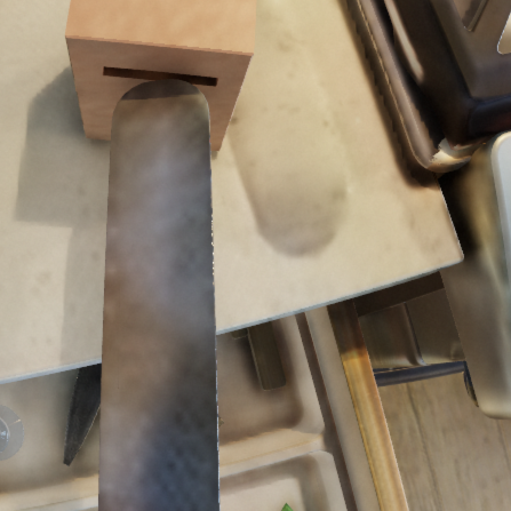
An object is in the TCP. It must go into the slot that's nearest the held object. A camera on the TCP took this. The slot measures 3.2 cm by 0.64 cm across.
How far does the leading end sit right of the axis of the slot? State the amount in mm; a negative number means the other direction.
0

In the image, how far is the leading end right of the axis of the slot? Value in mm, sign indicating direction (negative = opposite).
0

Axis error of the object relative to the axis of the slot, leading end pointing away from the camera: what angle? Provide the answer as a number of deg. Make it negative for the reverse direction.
7.7

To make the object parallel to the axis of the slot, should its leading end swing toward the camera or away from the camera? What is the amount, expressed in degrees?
toward, 7.7 degrees

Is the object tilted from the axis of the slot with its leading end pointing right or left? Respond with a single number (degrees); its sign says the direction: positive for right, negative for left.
-5.2

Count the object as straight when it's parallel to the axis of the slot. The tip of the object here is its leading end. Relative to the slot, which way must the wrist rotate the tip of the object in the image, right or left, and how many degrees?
Right, 5.2 degrees

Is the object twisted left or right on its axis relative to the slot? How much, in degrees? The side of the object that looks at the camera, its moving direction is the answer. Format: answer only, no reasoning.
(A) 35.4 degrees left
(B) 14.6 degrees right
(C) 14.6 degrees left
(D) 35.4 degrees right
C

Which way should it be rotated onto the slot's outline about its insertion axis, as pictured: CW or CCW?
CW

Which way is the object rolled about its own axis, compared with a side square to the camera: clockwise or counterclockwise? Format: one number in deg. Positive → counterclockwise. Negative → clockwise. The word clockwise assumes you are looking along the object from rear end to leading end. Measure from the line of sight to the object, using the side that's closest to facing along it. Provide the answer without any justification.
12.6

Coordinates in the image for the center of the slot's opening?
(159,76)

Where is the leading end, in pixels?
(159,80)

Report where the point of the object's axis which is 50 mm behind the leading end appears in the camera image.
(160,258)

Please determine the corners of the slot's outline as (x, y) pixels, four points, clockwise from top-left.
(101,66), (218,77), (216,86), (102,75)

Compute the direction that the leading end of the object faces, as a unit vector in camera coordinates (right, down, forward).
[-0.02, -0.90, 0.43]

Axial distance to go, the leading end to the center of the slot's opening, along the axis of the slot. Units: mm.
1 mm

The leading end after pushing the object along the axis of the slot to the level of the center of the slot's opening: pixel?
(160,75)

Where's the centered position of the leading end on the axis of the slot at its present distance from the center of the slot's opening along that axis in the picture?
(159,81)

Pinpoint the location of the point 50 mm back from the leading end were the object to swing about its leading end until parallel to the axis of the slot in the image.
(141,263)
